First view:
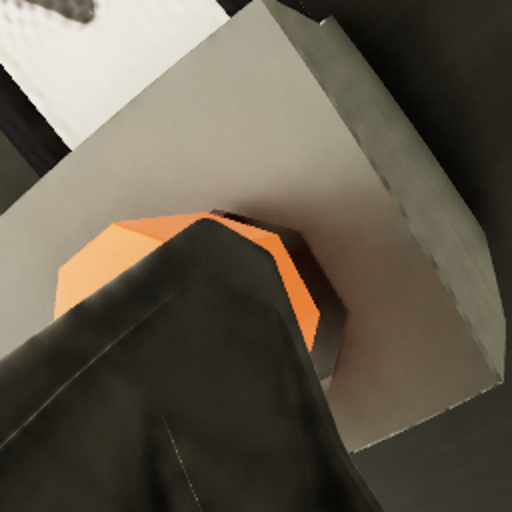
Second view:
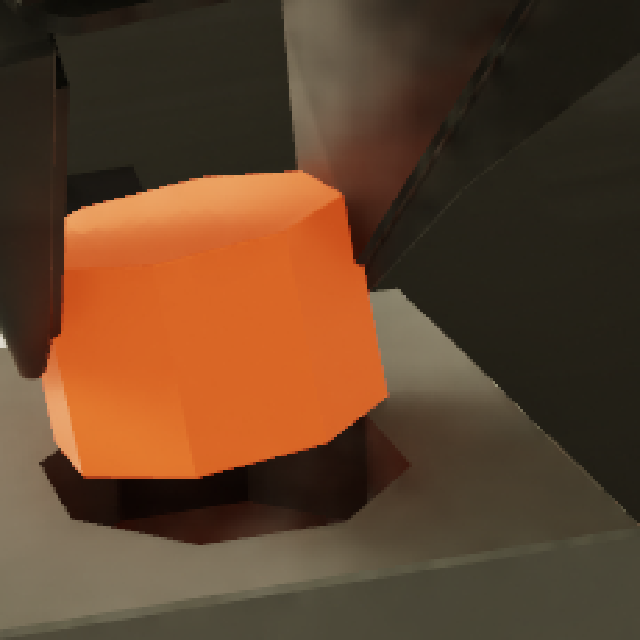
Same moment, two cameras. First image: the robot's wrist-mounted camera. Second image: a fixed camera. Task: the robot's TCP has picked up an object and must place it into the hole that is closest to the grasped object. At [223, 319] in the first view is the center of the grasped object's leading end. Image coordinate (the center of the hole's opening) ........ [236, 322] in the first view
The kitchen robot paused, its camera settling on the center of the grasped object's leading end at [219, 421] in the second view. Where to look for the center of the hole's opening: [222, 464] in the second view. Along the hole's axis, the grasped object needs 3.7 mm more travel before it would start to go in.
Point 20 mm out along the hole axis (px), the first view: [174, 364]
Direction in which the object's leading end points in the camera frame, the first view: [0.55, -0.12, 0.83]
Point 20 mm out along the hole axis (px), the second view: [211, 263]
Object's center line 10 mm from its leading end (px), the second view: [198, 320]
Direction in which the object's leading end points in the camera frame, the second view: [0.22, 0.94, 0.25]
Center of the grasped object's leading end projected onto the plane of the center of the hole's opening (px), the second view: [221, 457]
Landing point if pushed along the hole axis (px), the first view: [233, 313]

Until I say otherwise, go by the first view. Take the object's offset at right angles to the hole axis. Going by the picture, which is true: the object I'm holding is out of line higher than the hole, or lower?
higher

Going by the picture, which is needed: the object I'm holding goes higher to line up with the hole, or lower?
lower

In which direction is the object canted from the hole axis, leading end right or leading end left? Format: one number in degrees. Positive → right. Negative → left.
10

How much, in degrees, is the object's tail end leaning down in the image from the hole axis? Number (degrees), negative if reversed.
-3

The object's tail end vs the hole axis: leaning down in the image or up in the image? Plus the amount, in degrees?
Up, 3 deg

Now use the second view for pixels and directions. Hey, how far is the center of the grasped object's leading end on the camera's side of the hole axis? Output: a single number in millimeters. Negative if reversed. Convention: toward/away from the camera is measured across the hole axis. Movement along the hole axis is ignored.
-1
